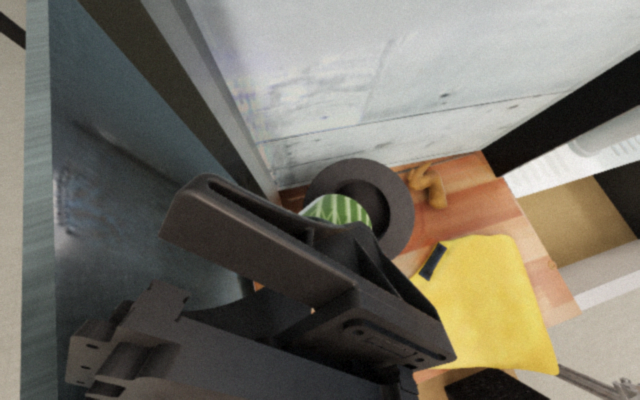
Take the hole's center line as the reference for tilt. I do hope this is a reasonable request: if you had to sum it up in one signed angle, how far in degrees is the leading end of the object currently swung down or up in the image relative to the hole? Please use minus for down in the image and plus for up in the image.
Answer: +17°
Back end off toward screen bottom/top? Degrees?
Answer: Toward screen bottom, 17°
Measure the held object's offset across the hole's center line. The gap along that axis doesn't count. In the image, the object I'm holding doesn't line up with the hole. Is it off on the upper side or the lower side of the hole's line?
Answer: lower
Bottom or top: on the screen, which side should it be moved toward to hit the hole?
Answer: top
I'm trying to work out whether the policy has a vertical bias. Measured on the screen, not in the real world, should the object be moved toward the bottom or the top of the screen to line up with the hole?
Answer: Top
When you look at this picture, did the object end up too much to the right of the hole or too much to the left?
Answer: left
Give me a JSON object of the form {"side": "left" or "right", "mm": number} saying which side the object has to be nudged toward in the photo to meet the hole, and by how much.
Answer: {"side": "right", "mm": 13}
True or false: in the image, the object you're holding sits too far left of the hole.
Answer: True
